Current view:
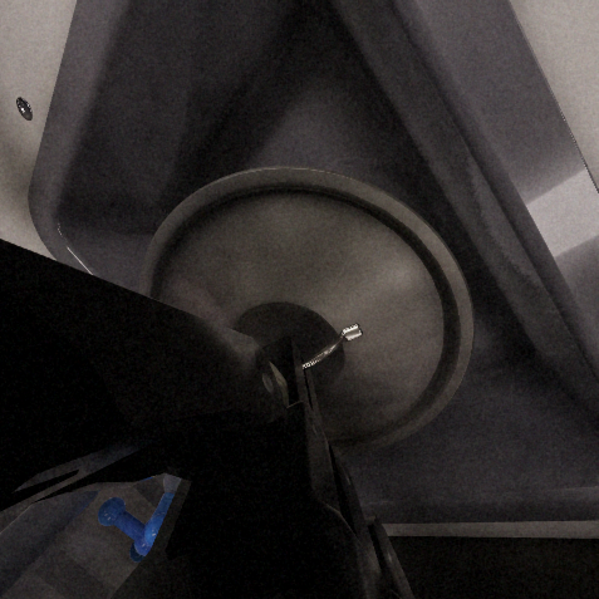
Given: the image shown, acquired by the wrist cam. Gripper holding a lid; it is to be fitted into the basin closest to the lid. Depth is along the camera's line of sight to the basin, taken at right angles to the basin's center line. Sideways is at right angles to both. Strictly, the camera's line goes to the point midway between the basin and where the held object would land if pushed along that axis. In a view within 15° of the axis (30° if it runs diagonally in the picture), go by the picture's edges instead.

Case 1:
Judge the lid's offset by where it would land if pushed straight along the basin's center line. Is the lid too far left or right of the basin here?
right

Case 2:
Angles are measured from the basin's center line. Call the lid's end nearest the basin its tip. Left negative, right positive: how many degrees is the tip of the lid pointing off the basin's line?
-7°

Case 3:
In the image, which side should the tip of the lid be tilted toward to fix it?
Right
